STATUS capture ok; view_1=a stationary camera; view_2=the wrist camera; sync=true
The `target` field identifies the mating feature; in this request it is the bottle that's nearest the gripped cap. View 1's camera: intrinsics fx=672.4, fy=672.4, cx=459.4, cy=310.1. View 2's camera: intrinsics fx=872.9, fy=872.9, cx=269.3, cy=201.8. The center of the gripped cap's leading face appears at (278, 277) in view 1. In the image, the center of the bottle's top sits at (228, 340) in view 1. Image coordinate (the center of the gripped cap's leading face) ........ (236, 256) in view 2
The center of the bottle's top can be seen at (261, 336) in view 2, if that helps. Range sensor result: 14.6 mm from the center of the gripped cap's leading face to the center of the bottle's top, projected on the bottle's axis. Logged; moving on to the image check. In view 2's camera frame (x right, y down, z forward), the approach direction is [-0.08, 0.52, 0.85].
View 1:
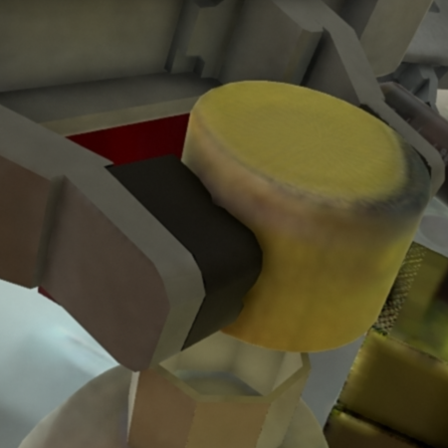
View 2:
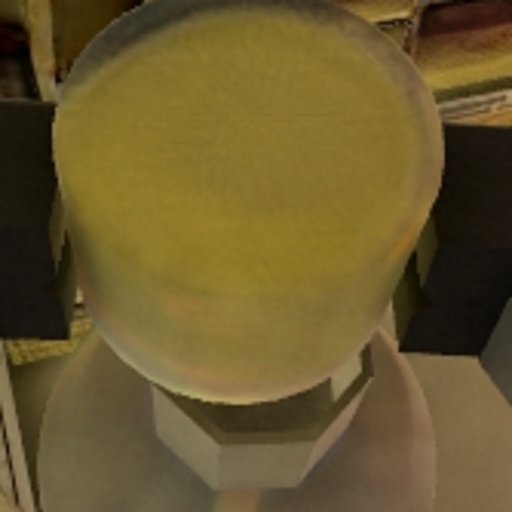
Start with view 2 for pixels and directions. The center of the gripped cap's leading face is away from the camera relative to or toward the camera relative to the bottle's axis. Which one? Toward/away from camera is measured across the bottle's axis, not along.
away
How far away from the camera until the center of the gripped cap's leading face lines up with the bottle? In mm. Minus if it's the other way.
-3
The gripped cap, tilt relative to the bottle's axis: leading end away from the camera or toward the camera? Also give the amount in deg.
toward, 1°
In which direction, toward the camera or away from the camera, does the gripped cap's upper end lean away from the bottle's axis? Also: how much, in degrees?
away, 1°
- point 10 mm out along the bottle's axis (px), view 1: (240, 296)
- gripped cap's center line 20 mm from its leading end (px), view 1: (312, 172)
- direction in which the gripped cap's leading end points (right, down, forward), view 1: [-0.40, 0.71, 0.58]
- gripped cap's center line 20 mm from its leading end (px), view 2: (248, 149)
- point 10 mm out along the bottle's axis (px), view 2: (267, 301)
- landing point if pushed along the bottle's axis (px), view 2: (230, 312)
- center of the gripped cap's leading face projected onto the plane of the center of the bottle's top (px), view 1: (258, 341)
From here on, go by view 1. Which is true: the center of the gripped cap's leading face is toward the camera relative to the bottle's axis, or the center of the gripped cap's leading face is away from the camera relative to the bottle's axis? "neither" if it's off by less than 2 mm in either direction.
neither
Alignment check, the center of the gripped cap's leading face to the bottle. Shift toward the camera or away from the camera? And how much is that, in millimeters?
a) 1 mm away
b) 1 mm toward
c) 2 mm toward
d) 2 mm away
c
